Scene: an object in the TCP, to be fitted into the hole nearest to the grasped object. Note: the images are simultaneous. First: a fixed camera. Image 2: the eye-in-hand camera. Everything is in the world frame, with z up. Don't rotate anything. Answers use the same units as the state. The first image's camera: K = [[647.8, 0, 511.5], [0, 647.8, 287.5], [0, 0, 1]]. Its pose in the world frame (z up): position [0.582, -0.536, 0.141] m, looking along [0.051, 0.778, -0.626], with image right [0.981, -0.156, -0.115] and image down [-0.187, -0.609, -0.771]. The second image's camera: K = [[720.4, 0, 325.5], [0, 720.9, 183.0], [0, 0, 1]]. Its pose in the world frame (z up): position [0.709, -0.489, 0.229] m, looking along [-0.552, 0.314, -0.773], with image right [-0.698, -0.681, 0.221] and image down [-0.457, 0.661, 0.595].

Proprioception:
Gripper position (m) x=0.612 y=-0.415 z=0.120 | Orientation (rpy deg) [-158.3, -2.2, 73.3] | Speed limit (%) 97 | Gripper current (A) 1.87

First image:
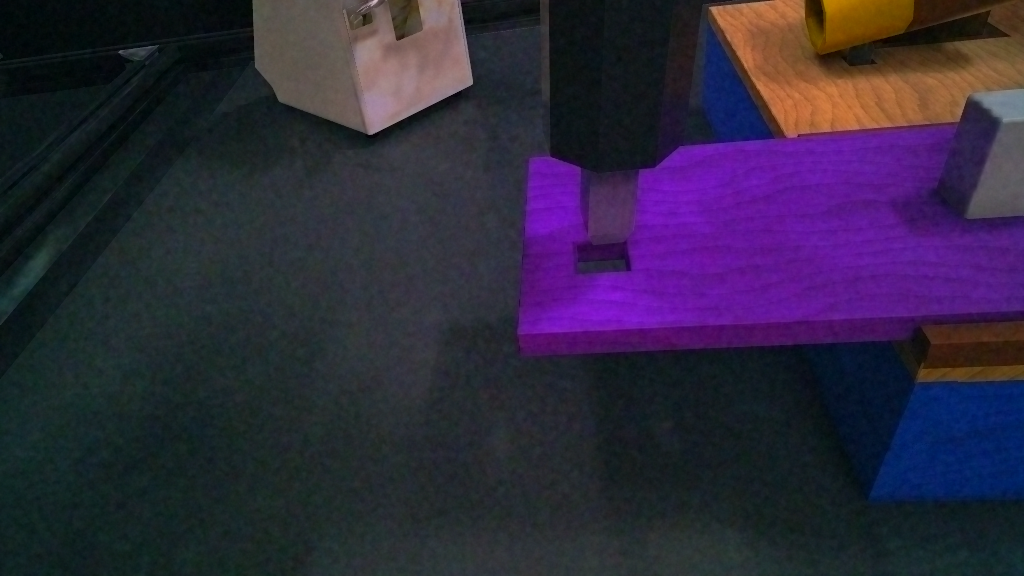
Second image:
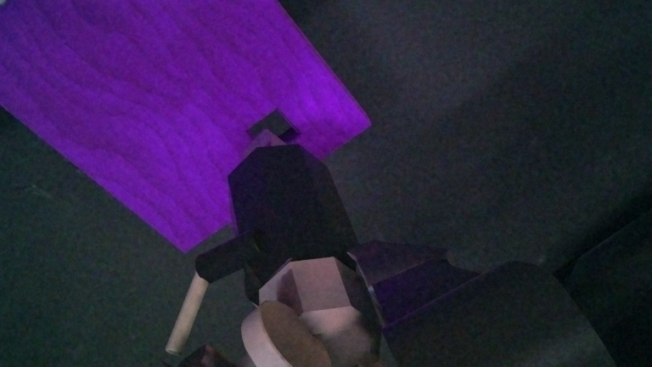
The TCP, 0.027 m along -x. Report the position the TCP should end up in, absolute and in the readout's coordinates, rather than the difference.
x=0.585 y=-0.415 z=0.120

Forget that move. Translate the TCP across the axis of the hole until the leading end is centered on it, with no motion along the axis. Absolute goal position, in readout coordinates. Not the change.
x=0.610 y=-0.417 z=0.120

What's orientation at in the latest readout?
[-158.3, -2.2, 73.3]
